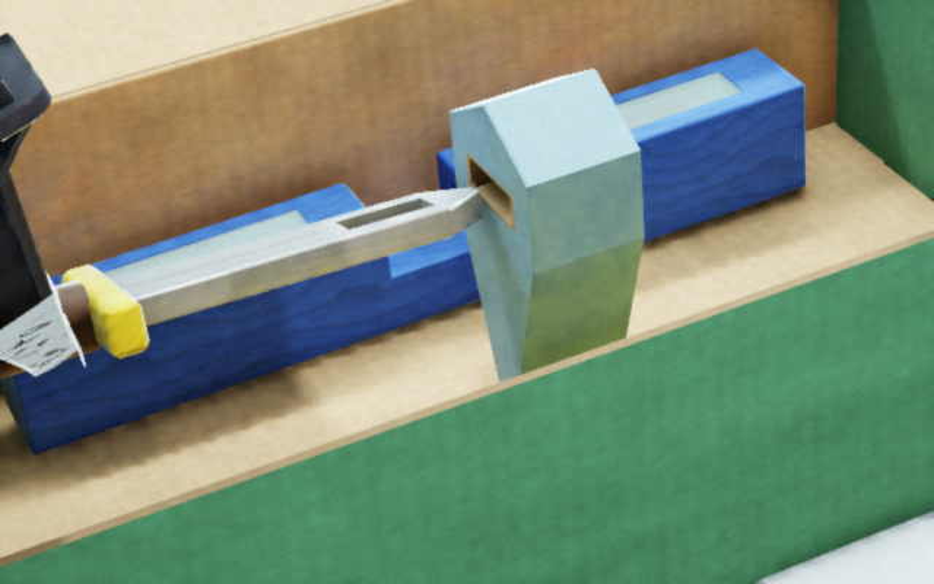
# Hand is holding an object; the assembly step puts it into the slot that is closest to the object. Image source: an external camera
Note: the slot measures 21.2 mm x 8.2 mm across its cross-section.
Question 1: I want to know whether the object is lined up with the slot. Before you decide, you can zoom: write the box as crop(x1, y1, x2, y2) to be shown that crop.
crop(190, 60, 590, 460)
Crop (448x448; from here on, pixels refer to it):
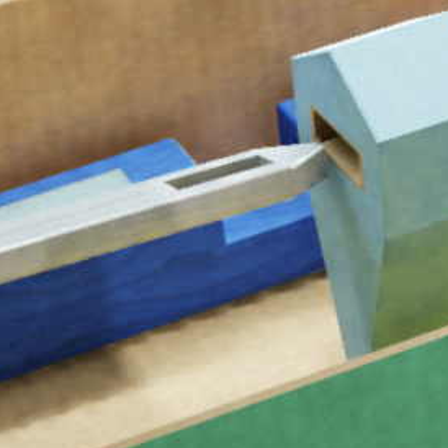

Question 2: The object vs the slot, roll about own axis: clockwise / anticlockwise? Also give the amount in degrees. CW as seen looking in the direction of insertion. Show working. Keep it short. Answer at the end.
Across its leading end, its midline runs from (321, 142) to (327, 174)
Matched to the slot, that would run from (323, 144) to (325, 173)
So it's rolled about 17° anticlockwise
So: anticlockwise, 17°

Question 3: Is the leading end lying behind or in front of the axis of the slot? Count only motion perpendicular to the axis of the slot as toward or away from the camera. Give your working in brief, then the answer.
Leading end at (324, 158), slot at (337, 147)
Gap along the axis ≈ 0.9 mm
Pushed straight in, it lands at (328, 157)
Its miss has a component of 11.3 px away from the viewer
Scale that way ≈ 1.65 px/mm
Offset = 11.3 / 1.65 = 6.8 mm
So: behind

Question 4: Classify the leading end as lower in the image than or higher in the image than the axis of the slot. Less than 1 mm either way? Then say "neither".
lower

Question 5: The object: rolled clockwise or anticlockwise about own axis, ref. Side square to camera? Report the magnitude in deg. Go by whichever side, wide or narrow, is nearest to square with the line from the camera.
clockwise, 16°

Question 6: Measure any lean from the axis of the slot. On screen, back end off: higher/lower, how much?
Higher, 2°

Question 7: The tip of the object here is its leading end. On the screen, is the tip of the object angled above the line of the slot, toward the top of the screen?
No

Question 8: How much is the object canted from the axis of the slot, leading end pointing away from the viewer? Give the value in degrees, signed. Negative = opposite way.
1

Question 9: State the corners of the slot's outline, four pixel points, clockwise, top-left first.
(312, 108), (358, 153), (361, 187), (316, 141)

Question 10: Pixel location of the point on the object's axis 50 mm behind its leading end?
(100, 223)

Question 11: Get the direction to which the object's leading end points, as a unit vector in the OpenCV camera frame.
[0.90, -0.27, 0.33]

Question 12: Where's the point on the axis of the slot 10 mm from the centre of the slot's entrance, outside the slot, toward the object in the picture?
(293, 161)

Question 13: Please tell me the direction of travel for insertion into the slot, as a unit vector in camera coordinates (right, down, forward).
[0.90, -0.31, 0.32]

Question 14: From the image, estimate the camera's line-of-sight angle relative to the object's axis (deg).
70°

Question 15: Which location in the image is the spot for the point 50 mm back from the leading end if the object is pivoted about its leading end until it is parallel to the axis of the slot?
(102, 231)
